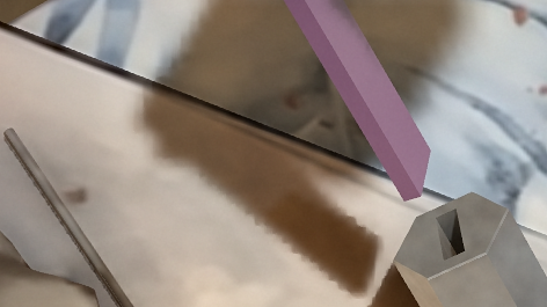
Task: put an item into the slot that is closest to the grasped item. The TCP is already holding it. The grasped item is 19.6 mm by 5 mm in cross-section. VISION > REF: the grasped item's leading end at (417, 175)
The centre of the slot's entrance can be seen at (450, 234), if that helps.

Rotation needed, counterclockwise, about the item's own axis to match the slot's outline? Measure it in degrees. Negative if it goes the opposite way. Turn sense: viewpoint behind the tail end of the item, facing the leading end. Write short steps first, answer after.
Across its leading end, its midline runs from (409, 178) to (426, 173)
Matched to the slot, that would run from (409, 179) to (426, 171)
So it's rolled about 15° clockwise
Answer: 15
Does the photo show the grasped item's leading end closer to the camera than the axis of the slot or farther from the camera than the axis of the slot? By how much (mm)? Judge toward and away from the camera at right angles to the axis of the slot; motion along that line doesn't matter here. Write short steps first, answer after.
Leading end at (417, 175), slot at (450, 234)
Gap along the axis ≈ 26.4 mm
Pushed straight in, it lands at (459, 247)
Its miss has a component of 16.2 px closer to the camera
Scale that way ≈ 2.03 px/mm
Offset = 16.2 / 2.03 = 8.0 mm
Answer: Closer, 8.0 mm
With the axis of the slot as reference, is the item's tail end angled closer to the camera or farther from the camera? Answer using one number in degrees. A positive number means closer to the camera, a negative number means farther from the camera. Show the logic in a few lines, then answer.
If it were straight, the item would be seen about 58° from end-on
It's seen about 59° from end-on
Its tail end leans 59 - 58 = 1° farther from the camera, so its leading end points closer to the camera
Answer: -1
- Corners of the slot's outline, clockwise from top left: (435, 217), (456, 208), (464, 251), (443, 260)
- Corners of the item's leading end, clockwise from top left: (414, 155), (430, 150), (421, 196), (404, 201)
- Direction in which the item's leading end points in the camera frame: [0.44, 0.73, 0.52]
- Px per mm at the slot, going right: 3.7
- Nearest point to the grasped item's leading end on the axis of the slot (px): (408, 162)
